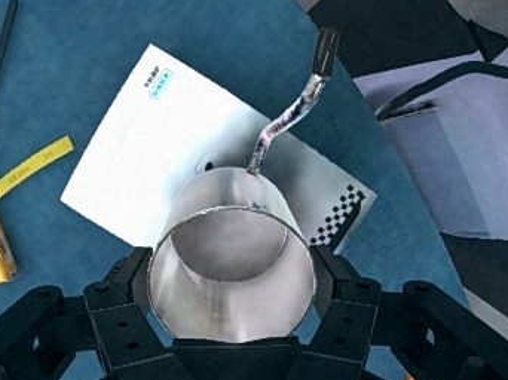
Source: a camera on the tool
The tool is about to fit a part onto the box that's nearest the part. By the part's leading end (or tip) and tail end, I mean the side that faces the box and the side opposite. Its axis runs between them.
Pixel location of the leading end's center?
(229, 227)

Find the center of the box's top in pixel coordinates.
(222, 199)

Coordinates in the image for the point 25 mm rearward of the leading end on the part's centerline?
(230, 241)

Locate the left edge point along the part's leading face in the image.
(169, 227)

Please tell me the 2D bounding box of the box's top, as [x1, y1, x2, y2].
[58, 42, 378, 327]

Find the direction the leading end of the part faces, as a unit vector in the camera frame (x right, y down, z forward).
[-0.01, -0.15, 0.99]

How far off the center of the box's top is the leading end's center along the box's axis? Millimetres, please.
Hard to tell when looking along the axis: about 8 to 32 mm. A look from the side would help.

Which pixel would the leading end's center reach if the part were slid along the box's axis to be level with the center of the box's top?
(226, 214)

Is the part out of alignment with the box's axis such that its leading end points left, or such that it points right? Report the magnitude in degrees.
3.8 deg right

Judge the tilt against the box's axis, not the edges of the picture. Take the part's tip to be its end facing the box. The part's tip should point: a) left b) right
a

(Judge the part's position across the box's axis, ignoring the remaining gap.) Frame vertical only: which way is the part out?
Toward the bottom
